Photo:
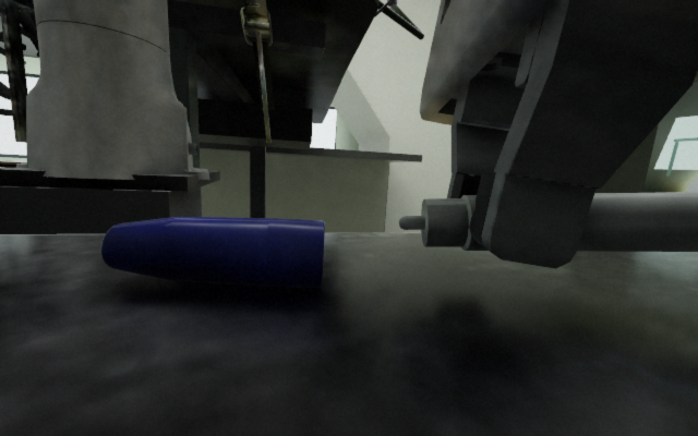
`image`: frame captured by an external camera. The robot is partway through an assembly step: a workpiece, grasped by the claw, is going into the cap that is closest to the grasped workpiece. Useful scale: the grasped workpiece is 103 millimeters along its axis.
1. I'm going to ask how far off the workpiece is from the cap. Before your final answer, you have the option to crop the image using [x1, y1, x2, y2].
[240, 80, 460, 300]
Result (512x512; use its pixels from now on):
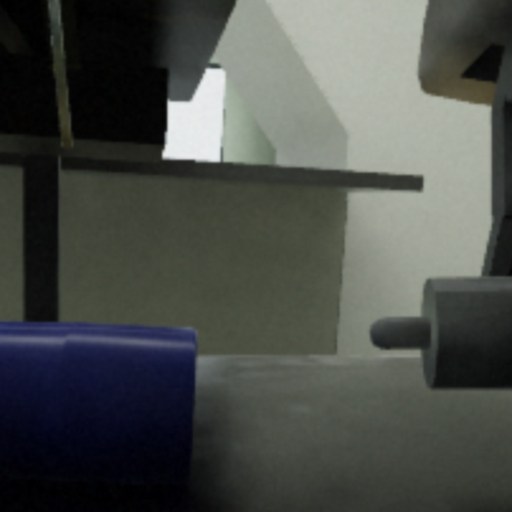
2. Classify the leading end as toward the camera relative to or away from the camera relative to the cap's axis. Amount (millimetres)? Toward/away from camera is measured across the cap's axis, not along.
Can't tell exactly from this view: somewhere between 7 mm toward and 14 mm away. I'd look again from closer, or from another side.
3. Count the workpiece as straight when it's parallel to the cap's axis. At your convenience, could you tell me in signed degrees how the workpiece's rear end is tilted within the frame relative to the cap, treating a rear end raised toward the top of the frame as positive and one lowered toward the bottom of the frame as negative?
+2.4°
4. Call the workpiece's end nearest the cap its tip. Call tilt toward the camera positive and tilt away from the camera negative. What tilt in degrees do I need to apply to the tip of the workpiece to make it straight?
+11.1°
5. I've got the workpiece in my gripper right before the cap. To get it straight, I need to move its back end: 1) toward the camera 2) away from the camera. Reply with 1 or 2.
2
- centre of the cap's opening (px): (193, 405)
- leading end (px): (369, 333)
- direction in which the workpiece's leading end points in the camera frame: [-0.99, 0.01, 0.10]
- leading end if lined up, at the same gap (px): (375, 412)
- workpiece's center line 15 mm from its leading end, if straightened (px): (484, 339)
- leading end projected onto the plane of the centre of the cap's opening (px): (197, 325)
